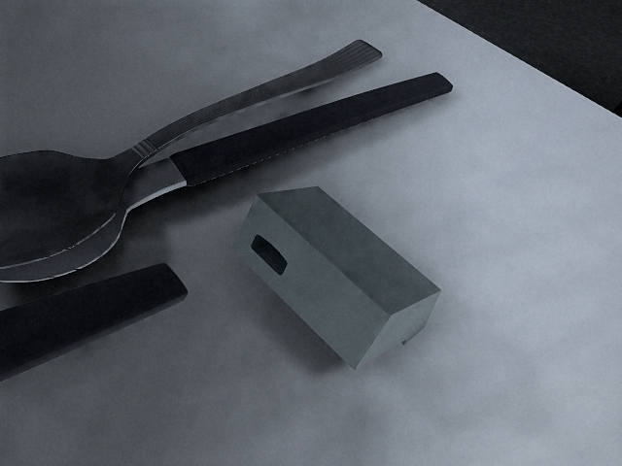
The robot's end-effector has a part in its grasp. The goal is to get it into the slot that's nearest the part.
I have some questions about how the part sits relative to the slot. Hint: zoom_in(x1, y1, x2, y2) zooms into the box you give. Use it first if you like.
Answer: zoom_in(20, 100, 340, 420)
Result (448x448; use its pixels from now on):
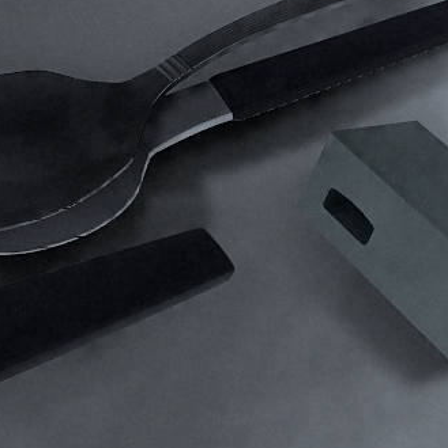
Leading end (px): [221, 250]
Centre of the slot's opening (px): [348, 215]
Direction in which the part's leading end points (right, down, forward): [0.68, -0.25, 0.69]
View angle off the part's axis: 59°
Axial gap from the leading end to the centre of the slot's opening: 26 mm
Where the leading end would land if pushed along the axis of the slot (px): [331, 222]

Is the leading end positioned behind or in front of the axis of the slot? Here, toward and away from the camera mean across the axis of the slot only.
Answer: Behind

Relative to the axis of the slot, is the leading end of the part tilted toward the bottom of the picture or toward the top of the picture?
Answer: Up

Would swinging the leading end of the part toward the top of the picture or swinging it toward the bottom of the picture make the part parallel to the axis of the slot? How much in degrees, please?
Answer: Down, 5°

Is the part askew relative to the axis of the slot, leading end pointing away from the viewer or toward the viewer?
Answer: Toward

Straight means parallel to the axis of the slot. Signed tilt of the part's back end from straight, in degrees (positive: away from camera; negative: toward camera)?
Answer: +8°

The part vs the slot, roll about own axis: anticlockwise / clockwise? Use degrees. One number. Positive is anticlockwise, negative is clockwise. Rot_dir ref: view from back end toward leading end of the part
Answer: -5

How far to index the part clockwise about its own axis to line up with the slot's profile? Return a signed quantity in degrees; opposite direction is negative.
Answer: -5
